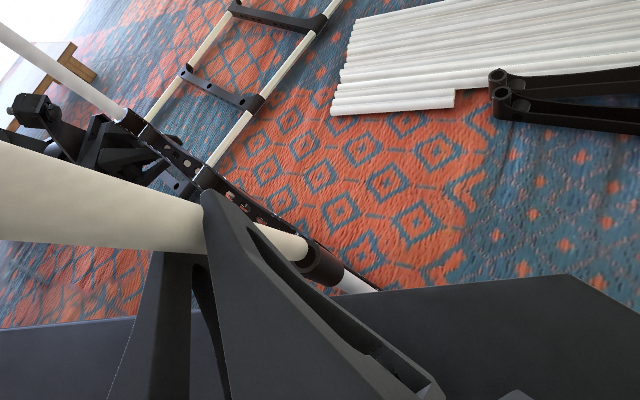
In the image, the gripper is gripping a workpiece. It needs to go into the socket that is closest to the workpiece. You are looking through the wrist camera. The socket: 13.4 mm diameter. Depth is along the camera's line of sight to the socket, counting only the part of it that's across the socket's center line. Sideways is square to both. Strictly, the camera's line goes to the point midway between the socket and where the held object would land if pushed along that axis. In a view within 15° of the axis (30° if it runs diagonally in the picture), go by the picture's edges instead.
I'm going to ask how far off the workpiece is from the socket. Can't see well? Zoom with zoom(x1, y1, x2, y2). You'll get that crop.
zoom(240, 210, 340, 310)
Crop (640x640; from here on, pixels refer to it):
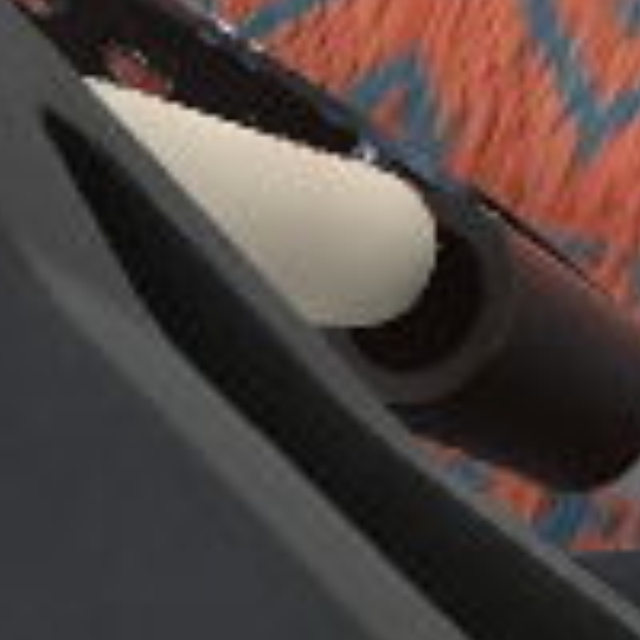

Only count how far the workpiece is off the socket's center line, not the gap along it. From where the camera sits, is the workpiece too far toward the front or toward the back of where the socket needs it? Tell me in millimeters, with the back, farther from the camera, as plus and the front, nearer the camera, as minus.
+4 mm

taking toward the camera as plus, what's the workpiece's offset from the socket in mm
-4 mm

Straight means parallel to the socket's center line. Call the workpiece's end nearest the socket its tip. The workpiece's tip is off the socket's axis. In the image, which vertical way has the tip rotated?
Up

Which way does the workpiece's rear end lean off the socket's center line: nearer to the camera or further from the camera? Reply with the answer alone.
nearer

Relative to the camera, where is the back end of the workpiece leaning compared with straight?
Toward the camera

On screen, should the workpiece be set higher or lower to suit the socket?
lower

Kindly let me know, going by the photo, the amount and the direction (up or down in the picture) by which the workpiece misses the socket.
Up, 1 mm

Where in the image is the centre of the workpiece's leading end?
[360, 246]

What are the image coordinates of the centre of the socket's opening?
[414, 297]

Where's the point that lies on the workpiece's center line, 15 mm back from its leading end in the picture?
[306, 236]

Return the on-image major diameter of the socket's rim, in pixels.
158

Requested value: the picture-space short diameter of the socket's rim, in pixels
130

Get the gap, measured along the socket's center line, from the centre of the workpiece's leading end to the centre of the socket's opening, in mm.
5

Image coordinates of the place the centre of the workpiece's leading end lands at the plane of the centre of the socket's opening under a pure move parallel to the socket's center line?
[387, 263]
